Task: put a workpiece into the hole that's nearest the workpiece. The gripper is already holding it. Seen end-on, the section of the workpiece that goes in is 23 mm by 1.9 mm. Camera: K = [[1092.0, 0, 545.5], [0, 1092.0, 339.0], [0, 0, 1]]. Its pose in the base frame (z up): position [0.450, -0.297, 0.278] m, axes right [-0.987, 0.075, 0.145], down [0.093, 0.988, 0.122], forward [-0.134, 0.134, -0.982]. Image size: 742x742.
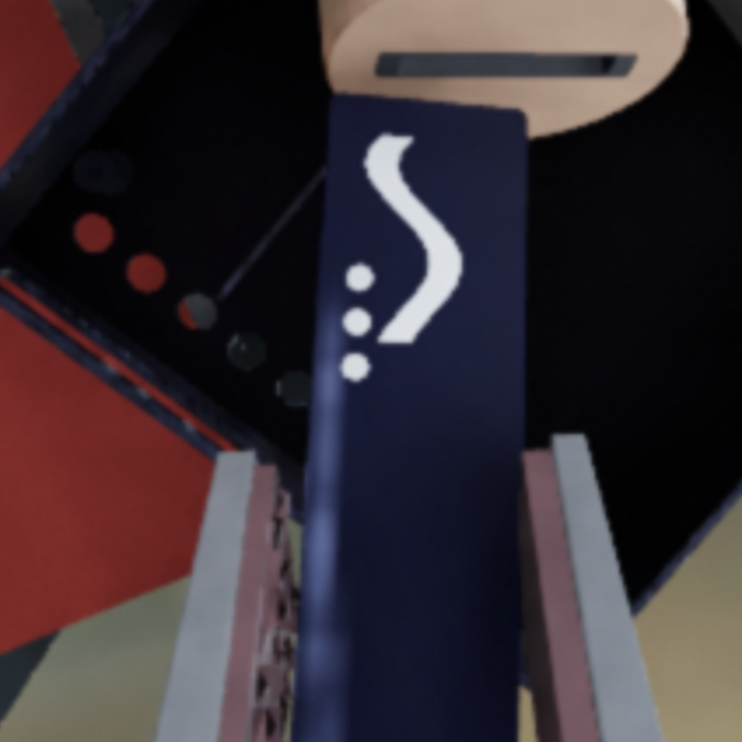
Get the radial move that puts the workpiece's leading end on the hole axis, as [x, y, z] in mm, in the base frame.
[-10.0, 0.6, -1.4]
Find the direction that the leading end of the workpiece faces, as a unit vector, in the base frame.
[-0.13, -0.93, -0.35]
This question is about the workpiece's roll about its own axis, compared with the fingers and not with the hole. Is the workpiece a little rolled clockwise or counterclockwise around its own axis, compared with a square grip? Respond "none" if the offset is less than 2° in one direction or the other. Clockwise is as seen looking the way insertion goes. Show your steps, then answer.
Across its leading end, its midline runs from (329, 93) to (526, 111)
Square in the fingers, that would run from (329, 97) to (528, 107)
So it's rolled about 5° clockwise
Final answer: clockwise
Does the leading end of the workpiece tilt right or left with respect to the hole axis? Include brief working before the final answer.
Leading end at (429, 102)
50 mm back along its center line: (415, 538)
If it were straight, that would be at (476, 534)
The difference has a component of 61.6 px left
At about 9.52 px/mm, that's 61.6 / 9.52 = 6.5 mm
Its tail end leans asin(6.5 / 50) = 7° that way, so its leading end points right
Final answer: right
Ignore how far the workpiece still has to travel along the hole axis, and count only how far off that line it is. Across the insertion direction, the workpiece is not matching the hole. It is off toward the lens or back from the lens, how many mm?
Toward the lens, 2.5 mm.
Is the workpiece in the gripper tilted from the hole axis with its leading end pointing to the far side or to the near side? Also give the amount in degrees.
1° to the near side
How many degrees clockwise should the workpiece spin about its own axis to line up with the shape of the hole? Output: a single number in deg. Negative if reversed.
2
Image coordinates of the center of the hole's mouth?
(508, 65)
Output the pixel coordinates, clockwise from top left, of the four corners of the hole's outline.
(402, 54), (618, 55), (606, 75), (397, 75)
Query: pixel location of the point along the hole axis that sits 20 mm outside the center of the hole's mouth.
(528, 221)
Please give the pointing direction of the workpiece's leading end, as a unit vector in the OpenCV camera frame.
[0.01, -0.97, 0.23]
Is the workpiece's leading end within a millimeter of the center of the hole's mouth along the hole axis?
no
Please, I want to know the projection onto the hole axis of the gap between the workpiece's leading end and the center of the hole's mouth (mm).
5.0
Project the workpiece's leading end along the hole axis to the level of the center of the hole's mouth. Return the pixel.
(425, 63)
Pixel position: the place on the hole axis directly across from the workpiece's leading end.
(513, 103)
